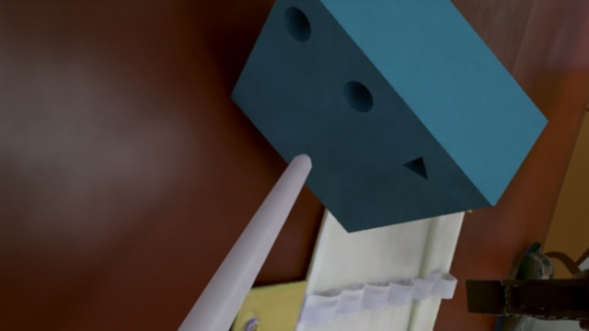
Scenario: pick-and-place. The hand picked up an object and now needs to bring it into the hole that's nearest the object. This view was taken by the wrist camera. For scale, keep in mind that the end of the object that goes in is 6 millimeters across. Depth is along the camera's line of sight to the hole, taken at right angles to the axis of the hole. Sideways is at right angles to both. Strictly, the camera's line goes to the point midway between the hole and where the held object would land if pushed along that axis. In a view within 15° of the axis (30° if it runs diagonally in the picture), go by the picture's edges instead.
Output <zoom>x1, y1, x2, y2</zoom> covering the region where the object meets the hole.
<zoom>130, 10, 420, 300</zoom>
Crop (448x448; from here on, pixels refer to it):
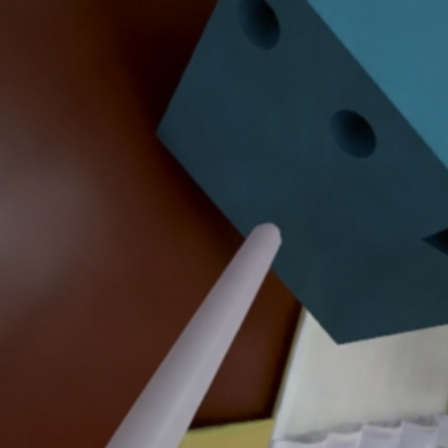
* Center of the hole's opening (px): [352, 134]
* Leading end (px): [271, 229]
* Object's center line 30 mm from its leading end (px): [164, 409]
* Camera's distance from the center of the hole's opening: 9.2 cm
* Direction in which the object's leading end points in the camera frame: [0.43, -0.71, 0.56]
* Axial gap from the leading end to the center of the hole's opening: 21.6 mm
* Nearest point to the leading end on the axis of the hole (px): [264, 211]
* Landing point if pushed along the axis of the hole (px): [357, 151]
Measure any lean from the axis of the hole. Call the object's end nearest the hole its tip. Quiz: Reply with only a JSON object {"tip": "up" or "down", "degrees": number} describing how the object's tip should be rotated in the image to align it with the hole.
{"tip": "down", "degrees": 14}
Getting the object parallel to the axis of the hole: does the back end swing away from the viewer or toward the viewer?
Away
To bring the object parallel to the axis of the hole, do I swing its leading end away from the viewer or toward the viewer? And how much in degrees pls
Toward, 9°
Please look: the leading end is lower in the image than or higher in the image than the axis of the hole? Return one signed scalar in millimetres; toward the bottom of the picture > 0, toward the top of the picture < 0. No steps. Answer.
2.6
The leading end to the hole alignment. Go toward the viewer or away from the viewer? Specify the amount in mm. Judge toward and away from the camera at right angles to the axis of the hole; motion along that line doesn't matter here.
Toward, 1.9 mm
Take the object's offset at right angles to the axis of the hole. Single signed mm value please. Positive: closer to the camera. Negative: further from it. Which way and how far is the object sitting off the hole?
-1.9
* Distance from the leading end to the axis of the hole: 3.2 mm
